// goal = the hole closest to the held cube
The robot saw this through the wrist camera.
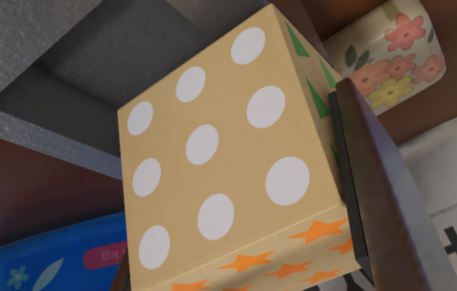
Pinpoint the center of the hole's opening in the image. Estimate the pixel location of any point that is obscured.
(139,94)

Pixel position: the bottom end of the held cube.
(244,99)

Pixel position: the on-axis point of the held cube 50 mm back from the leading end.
(285,252)

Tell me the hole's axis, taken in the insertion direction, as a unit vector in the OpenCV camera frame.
[-0.26, -0.81, 0.53]

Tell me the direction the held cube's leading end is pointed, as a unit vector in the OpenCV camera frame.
[-0.22, -0.84, 0.50]

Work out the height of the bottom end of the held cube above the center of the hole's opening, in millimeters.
7 mm

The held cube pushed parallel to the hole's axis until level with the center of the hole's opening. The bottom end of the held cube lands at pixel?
(239,82)

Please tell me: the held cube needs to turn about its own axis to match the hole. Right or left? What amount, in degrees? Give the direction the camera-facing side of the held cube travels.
right, 0.7 degrees

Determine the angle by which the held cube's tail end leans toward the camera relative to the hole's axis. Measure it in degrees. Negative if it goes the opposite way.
-2.3

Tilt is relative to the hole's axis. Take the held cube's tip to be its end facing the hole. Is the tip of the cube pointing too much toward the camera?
Yes

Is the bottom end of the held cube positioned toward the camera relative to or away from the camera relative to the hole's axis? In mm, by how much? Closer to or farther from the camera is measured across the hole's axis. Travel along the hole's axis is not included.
away, 5 mm

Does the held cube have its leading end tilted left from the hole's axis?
no

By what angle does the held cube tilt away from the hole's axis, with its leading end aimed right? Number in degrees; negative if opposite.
2.1
